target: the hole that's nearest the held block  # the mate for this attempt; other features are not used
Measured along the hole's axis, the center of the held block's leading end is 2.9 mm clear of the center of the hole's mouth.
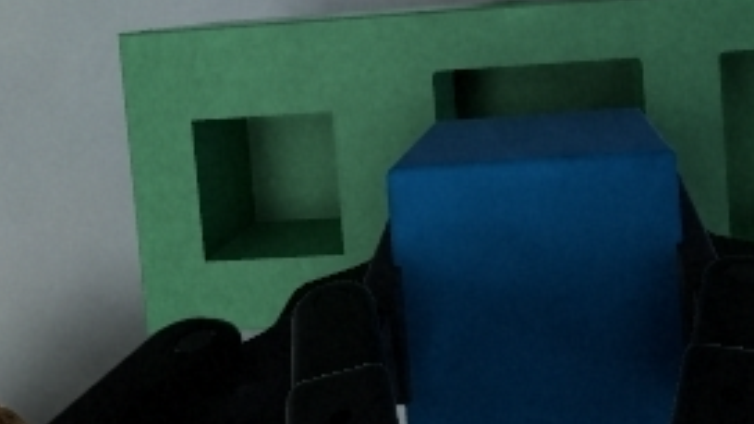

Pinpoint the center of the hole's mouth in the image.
[543, 171]
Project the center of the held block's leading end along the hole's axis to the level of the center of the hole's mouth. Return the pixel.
[544, 216]
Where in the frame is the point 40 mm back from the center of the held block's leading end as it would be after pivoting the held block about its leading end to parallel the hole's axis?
[537, 294]
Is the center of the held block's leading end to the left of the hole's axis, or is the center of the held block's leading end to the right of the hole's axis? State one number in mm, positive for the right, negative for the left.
1.3
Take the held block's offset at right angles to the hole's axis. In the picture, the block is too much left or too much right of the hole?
Too much right
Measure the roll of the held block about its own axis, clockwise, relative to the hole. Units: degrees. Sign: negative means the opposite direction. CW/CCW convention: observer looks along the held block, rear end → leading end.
0
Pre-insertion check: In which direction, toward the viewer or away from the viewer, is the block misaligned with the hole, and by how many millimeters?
Away from the viewer, 10.7 mm
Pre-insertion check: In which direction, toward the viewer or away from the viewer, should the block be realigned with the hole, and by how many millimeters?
Toward the viewer, 10.7 mm
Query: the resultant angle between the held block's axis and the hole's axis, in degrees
2°
